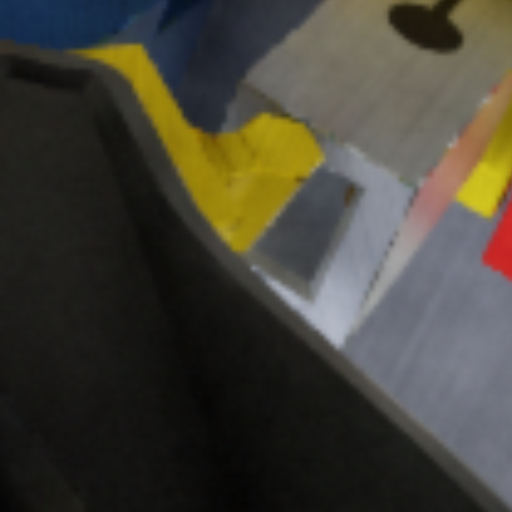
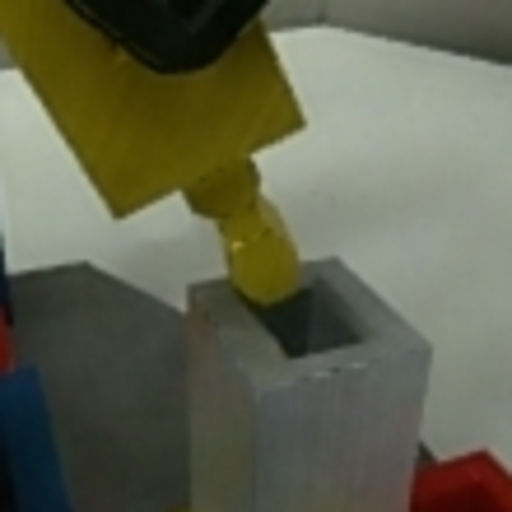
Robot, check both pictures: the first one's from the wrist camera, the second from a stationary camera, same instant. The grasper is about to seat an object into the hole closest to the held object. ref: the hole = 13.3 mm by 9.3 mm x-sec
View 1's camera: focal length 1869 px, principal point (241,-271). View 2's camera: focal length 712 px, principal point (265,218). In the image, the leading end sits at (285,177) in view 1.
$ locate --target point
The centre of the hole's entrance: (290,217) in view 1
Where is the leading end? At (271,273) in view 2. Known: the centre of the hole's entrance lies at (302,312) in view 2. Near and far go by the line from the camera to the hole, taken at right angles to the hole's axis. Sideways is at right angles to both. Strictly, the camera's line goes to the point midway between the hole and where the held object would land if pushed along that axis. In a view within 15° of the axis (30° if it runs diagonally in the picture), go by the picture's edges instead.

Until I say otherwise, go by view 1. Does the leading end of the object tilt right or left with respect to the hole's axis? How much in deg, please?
Right, 26 deg
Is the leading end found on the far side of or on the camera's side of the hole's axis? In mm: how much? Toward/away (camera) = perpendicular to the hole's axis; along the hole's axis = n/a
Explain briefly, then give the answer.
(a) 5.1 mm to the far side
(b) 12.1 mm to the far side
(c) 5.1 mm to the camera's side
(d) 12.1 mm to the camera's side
View 1: leading end at (285,177), hole at (290,217)
View 2: leading end at (271,273), hole at (302,312)
Let g be the gap along the axis, d the offset away from view 1's camera, and s the offset to the right in view 1
s ≈ -3.0 mm
In view 1 it looks -2.6 mm out along the axis: 0.61 g + 0.79 d + 0.01 s = -2.6
In view 2 it looks 4.3 mm out along the axis: 0.84 g - 0.52 d + 0.12 s = 4.3
Solving: g = 2.4 mm, d = -5.1 mm
So: c
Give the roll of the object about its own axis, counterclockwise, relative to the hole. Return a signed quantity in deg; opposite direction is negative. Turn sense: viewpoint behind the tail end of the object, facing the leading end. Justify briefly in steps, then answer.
Across its leading end, its midline runs from (272,155) to (299,199)
Matched to the hole, that would run from (269,159) to (301,195)
So it's rolled about 13° clockwise
So: -13
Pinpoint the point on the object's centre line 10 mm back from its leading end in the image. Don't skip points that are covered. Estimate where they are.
(211,190)
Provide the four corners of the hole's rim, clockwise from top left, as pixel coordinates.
(270,135), (359,190), (309,297), (224,242)
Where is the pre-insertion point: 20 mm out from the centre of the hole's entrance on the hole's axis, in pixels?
(200,318)
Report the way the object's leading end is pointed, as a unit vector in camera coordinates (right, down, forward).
[0.73, 0.04, 0.69]
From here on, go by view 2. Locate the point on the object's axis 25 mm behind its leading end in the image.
(175,90)
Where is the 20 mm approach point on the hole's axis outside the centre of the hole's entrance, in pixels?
(313,147)
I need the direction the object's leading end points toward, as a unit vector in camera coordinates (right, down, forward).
[0.39, 0.78, 0.48]
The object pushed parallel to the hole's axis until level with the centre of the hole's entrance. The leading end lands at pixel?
(270,290)
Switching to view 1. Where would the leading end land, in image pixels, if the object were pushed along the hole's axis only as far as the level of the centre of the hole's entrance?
(295,166)
